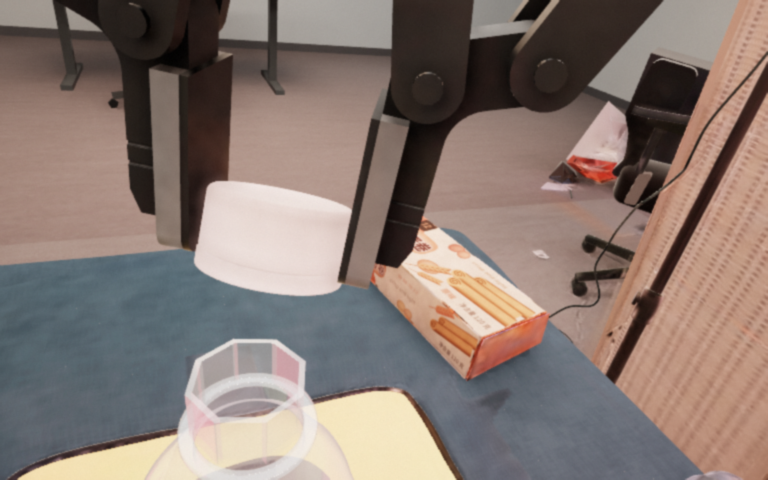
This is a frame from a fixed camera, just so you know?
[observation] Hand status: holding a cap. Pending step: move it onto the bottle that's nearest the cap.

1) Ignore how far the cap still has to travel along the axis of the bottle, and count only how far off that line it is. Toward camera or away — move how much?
11.0 mm toward the camera.
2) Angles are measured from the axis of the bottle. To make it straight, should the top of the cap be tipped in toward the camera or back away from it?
It should be tipped 19 degrees in toward the camera.
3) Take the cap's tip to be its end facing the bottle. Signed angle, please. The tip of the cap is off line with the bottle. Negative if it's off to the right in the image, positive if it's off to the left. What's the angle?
10°
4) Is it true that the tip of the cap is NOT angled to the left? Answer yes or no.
no
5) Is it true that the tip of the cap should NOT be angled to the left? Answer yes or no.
yes
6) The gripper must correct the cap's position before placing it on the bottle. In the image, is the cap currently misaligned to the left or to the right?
To the right
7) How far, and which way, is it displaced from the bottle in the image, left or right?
4.9 mm right
